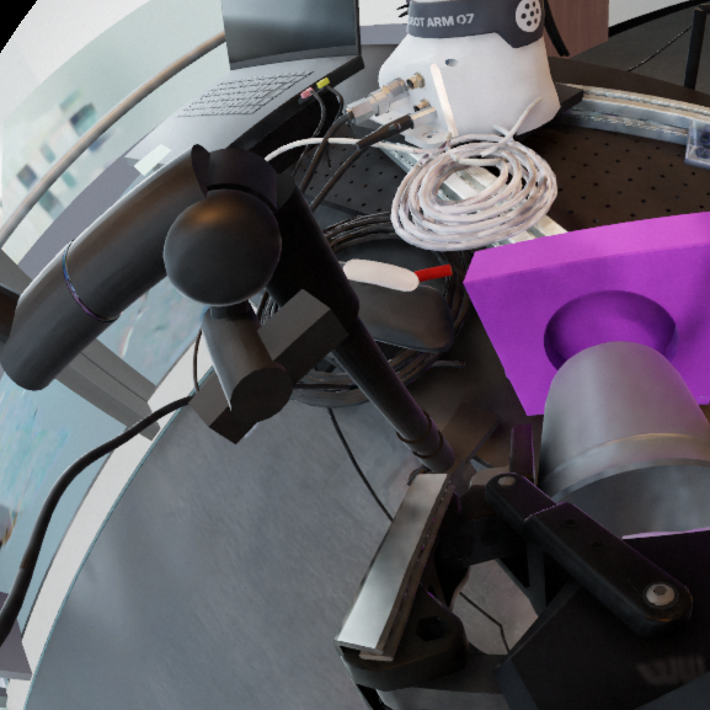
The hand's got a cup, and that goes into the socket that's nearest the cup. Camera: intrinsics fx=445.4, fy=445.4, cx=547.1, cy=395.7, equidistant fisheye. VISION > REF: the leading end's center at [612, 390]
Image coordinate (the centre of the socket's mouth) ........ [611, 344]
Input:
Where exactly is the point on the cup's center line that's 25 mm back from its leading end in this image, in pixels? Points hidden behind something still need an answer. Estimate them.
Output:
[621, 431]
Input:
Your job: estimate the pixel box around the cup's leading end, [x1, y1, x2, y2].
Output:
[549, 338, 673, 433]
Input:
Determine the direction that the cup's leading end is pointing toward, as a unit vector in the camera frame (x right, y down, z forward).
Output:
[-0.05, -0.68, 0.74]
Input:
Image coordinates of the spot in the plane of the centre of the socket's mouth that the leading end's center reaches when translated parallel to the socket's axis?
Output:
[611, 349]
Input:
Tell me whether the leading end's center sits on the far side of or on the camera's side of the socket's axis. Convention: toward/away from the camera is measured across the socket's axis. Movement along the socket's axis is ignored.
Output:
far side
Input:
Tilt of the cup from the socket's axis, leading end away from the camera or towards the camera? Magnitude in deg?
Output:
7° away
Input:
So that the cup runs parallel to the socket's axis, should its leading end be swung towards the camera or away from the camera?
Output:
towards
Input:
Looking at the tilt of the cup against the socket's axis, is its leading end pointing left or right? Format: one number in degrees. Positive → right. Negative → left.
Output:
-8
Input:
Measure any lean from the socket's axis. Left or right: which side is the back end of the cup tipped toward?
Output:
Right
